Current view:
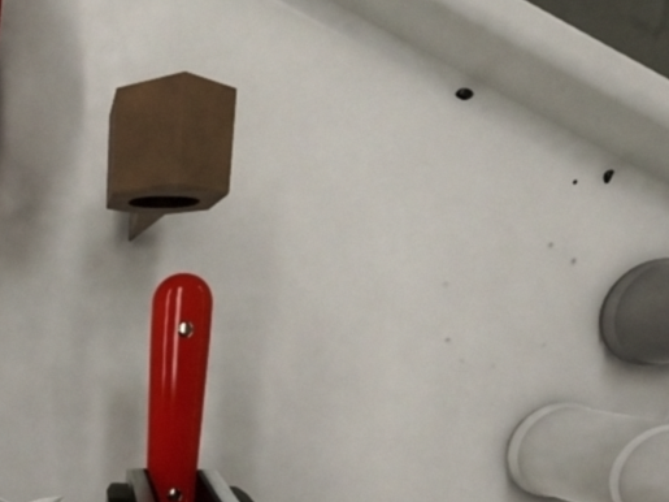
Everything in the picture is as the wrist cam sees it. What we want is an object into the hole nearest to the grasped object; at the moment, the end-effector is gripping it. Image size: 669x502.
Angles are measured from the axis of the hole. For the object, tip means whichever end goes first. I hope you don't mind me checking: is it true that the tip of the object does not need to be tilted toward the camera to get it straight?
No

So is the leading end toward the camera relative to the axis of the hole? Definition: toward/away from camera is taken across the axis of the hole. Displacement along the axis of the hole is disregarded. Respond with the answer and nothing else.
yes

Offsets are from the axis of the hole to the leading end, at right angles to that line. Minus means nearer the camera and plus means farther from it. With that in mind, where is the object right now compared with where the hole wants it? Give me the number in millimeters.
-5.2 mm

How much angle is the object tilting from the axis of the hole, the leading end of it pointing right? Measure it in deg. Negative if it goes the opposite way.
0.3
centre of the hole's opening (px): (163, 202)
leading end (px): (184, 273)
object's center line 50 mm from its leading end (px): (173, 441)
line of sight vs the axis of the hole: 77.2°

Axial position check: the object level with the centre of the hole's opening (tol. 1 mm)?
no
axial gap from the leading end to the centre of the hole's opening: 21.0 mm
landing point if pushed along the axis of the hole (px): (188, 196)
